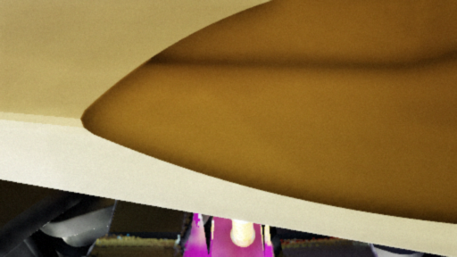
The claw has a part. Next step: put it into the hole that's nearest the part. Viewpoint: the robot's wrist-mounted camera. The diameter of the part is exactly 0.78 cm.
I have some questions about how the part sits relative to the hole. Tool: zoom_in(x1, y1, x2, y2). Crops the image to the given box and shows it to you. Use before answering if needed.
zoom_in(200, 157, 300, 257)
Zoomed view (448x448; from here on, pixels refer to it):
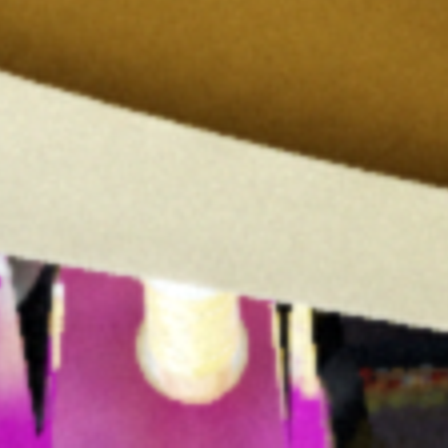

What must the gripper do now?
Tilt the part's back end 22 deg toward the bottom of the picture, pivoting on its leading end. Shift the part 3 mm toward the top of the picture. Then push it straight in.
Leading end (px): [195, 376]
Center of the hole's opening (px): [192, 346]
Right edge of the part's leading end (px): [233, 375]
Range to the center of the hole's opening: 17.2 cm
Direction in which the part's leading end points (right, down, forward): [0.05, 0.76, 0.65]

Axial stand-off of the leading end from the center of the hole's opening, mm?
Hard to tell from nearly end-on: roughly 0 to 13 mm. A look from the side would settle it.
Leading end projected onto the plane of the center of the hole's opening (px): [195, 380]
